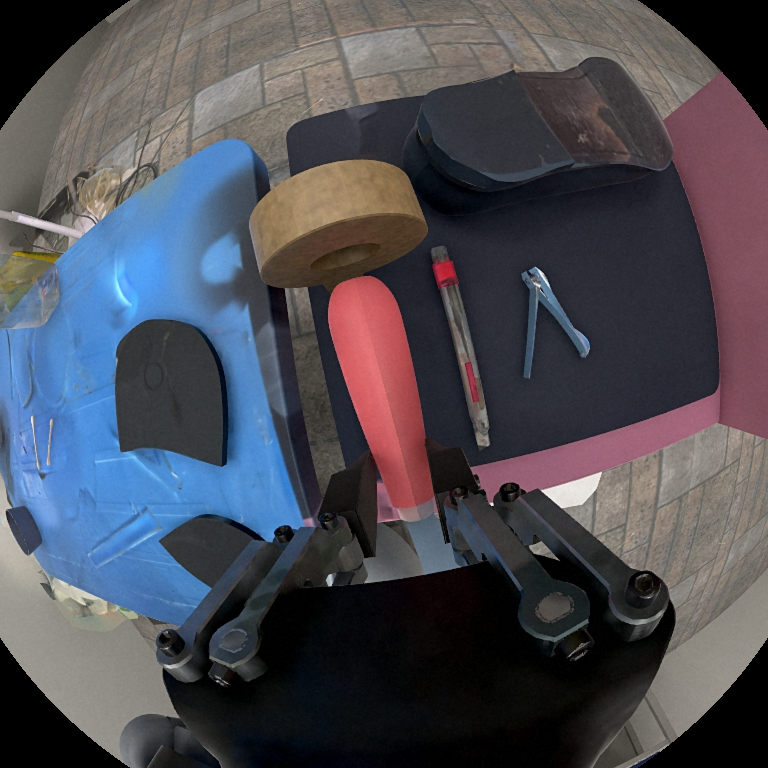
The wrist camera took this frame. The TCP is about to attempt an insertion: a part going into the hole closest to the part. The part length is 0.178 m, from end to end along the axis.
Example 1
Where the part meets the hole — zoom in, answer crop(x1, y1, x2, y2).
crop(150, 190, 530, 570)
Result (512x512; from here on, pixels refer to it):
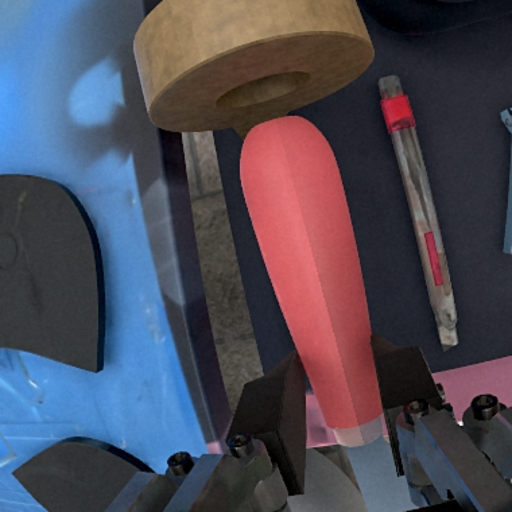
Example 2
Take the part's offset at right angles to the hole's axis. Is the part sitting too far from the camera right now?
Yes
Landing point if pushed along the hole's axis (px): (265, 94)
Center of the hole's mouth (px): (263, 90)
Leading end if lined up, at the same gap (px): (272, 119)
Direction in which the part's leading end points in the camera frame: [-0.28, -0.96, -0.06]
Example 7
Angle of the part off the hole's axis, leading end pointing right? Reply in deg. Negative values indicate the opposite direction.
1
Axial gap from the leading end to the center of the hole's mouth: 10 mm
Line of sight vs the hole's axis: 72 degrees
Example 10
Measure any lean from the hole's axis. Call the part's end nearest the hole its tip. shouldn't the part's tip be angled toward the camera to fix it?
yes
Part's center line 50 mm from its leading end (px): (317, 270)
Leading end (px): (274, 122)
